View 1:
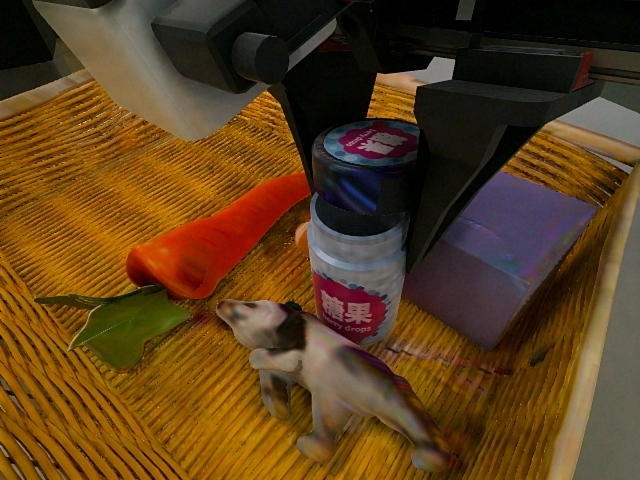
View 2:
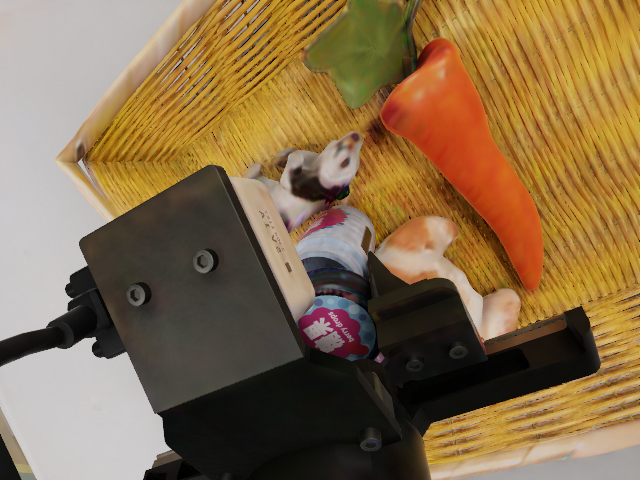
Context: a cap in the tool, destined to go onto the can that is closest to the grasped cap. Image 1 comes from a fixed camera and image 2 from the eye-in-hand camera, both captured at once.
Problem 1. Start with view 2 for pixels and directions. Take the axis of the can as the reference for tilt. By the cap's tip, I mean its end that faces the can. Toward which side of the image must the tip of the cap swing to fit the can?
Right

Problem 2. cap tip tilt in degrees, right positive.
-6.5

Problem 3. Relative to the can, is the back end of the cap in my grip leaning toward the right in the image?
Yes

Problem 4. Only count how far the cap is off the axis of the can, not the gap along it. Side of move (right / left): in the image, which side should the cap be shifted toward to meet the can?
Left

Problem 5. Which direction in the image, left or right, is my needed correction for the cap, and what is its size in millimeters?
Left, 9 mm

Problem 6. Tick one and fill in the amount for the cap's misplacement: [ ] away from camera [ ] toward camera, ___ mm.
Away from camera, 6 mm
